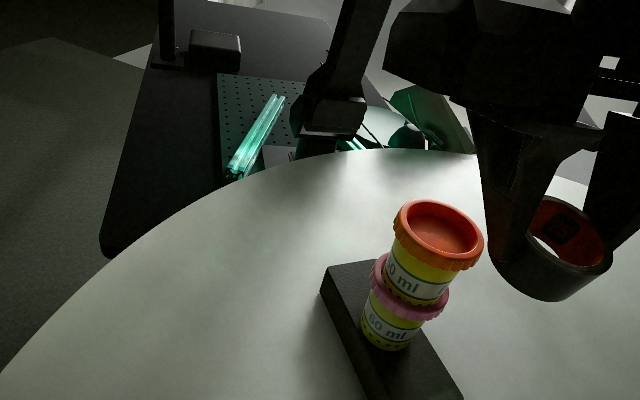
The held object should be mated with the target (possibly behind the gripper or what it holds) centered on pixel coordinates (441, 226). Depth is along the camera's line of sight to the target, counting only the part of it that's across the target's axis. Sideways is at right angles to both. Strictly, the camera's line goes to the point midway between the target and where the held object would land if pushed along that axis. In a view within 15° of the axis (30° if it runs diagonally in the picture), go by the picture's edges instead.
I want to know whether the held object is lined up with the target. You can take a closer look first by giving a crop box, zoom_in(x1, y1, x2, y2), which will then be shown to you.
zoom_in(270, 30, 640, 400)
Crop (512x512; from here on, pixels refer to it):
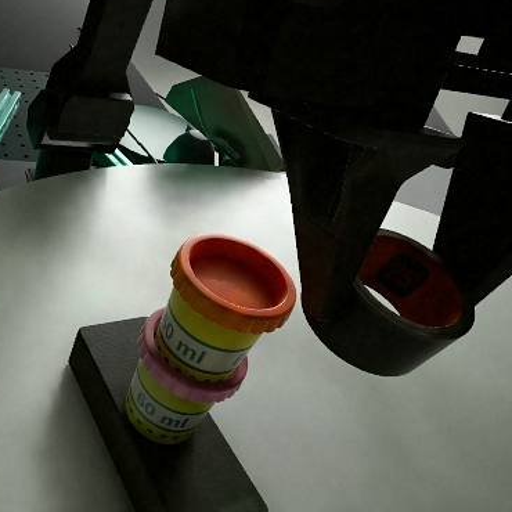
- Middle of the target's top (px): (237, 271)
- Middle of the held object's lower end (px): (359, 319)
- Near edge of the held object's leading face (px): (338, 358)
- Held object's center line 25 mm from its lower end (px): (405, 278)
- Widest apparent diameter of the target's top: 128 px
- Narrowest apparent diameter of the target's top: 71 px
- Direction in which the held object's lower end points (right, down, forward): [-0.20, 0.65, 0.73]
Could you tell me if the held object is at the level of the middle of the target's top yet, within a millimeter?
No
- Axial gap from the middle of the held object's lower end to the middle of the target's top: 8 mm
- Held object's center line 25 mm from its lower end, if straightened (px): (399, 270)
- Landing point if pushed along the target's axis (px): (348, 333)
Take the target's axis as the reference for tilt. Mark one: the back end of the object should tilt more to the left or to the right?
left
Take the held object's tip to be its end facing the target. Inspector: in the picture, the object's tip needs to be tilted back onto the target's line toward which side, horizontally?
Right
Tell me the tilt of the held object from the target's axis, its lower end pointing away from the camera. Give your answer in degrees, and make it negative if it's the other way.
7
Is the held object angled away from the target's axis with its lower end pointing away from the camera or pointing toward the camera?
Away
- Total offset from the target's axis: 46 mm
